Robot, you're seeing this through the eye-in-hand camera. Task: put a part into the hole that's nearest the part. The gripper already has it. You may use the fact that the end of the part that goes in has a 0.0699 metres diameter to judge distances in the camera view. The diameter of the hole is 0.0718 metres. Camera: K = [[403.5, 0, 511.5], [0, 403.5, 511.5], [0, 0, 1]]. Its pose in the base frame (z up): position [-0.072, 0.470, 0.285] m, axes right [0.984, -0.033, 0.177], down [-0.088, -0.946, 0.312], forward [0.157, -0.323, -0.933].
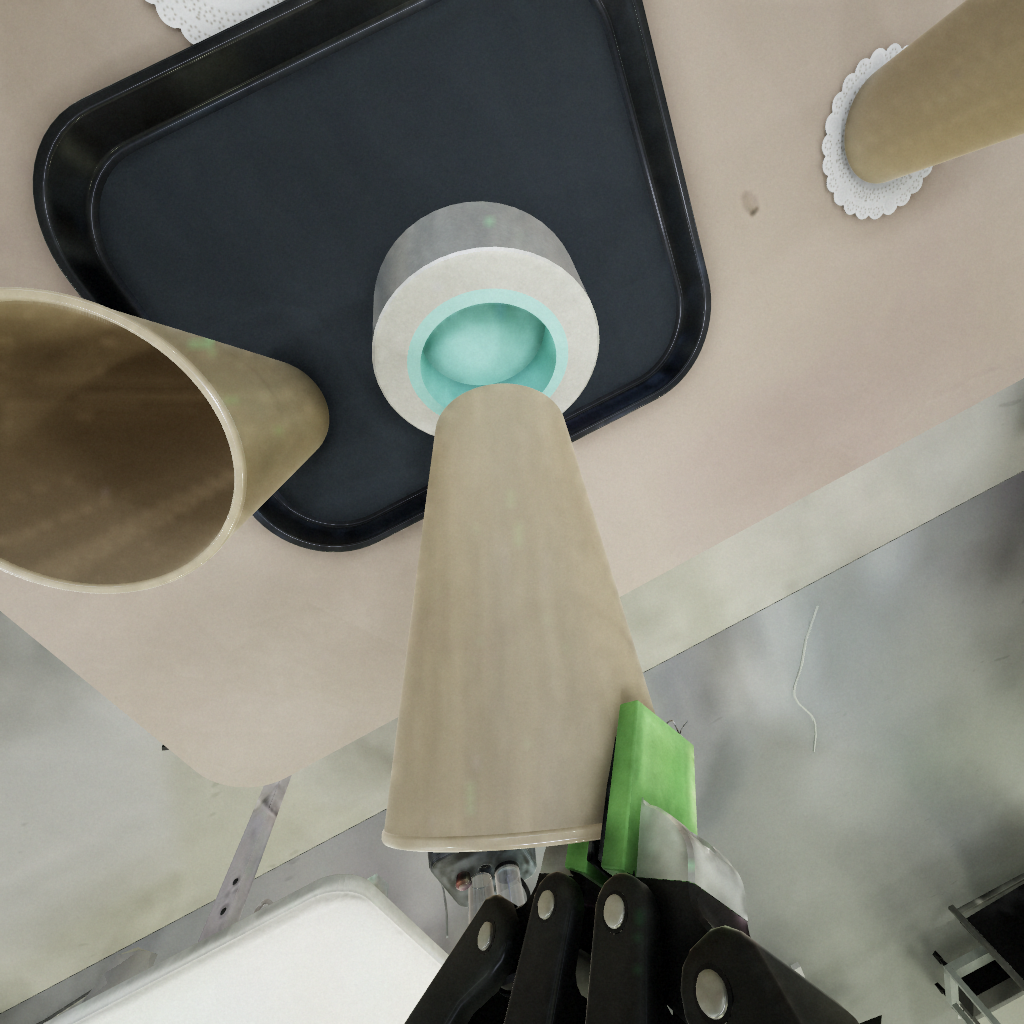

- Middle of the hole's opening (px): [489, 368]
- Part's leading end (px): [500, 431]
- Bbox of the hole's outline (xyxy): [420, 303, 556, 418]
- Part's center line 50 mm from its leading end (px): [507, 513]
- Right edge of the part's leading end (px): [563, 423]
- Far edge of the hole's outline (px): [499, 417]
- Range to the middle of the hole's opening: 22.7 cm
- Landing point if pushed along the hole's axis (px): [492, 388]
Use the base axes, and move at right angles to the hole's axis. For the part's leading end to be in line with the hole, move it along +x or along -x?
-x
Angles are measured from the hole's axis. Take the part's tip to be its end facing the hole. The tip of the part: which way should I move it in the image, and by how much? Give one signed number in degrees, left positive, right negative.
5°
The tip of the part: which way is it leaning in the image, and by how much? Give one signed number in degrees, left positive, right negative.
-5°
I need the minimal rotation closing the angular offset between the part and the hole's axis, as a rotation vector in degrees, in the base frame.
[0, 4, 3]
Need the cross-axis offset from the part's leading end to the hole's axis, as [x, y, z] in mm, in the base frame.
[-2.1, 10.5, 8.5]
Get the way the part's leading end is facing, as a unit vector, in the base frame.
[0.09, 0.62, -0.78]
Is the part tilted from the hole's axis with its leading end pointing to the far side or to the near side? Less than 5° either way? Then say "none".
none
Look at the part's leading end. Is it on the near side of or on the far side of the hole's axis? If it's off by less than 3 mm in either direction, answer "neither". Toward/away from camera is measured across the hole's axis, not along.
Far side
